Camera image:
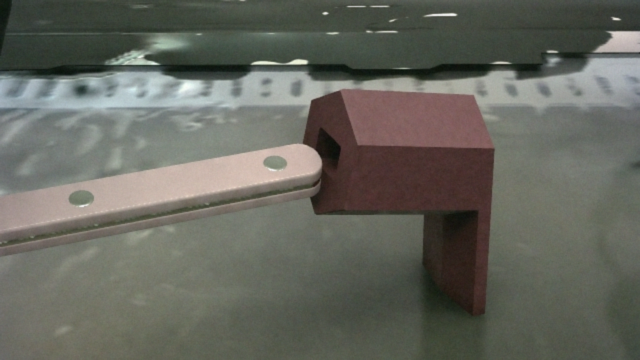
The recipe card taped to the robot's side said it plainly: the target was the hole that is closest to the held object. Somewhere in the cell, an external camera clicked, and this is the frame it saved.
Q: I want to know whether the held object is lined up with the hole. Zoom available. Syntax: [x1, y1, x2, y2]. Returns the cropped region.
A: [210, 70, 430, 290]
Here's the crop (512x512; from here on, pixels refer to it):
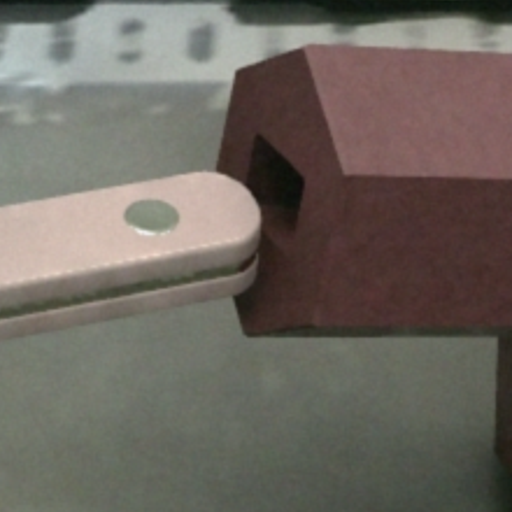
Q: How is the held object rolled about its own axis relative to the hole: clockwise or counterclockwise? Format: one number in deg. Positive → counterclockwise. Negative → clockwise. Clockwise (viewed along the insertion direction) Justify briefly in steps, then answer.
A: Across its leading end, its midline runs from (251, 255) to (258, 197)
Matched to the hole, that would run from (254, 260) to (254, 192)
So it's rolled about 15° clockwise
=> -15
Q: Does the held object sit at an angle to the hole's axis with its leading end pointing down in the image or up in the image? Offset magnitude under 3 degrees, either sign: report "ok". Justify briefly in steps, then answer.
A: Leading end at (254, 226)
20 mm back along its center line: (67, 260)
If it were straight, that would be at (71, 223)
The difference has a component of 36.8 px down in the image
At about 10.09 px/mm, that's 36.8 / 10.09 = 3.6 mm
Its tail end leans asin(3.6 / 20) = 10° that way, so its leading end points up in the image
=> Up
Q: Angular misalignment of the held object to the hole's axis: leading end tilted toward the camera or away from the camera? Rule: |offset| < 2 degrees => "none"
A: Toward
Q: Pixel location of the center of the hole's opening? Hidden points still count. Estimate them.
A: (272, 193)
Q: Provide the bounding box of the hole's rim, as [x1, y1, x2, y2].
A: [240, 129, 306, 258]
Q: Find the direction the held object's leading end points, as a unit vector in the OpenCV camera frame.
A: [0.93, -0.17, 0.33]
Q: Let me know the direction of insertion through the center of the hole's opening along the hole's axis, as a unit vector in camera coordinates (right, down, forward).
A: [0.90, 0.01, 0.43]
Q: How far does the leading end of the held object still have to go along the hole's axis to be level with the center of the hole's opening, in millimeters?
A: 1.3 mm
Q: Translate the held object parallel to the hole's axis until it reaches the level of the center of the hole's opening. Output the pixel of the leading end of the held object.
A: (265, 226)
